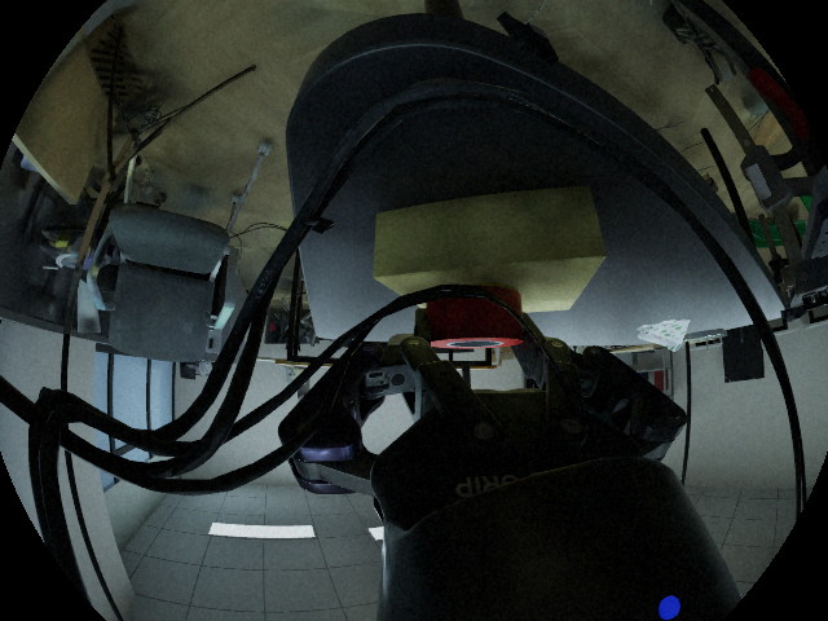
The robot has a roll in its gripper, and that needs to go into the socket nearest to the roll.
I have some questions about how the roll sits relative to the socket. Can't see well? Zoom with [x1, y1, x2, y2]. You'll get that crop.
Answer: [370, 240, 540, 410]
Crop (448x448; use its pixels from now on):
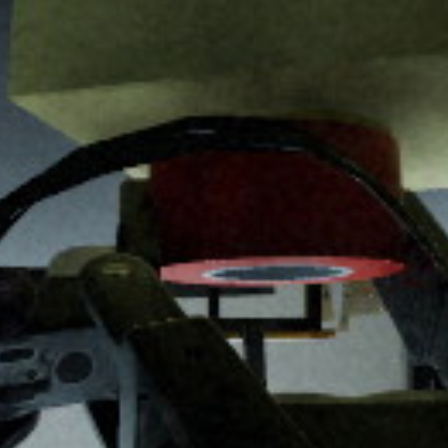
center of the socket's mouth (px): [268, 145]
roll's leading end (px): [274, 154]
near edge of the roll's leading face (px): [273, 117]
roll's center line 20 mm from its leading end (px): [276, 251]
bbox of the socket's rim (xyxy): [142, 107, 393, 173]
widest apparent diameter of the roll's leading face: 251 px
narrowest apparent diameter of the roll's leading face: 64 px
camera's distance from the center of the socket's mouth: 16.7 cm
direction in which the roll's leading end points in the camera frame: [0.01, -0.98, 0.21]
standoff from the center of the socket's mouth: 3 mm
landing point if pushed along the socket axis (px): [273, 141]
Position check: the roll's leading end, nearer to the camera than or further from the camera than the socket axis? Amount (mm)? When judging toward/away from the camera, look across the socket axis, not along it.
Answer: Can't tell exactly from this view: probably between 12 mm nearer and 1 mm further. I'd look again from closer, or from another side.
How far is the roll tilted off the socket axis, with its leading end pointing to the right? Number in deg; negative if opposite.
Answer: 0
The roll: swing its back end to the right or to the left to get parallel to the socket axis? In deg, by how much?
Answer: 0 deg
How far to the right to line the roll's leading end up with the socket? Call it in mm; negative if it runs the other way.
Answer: -1
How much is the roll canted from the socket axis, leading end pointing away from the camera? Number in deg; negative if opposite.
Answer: 1
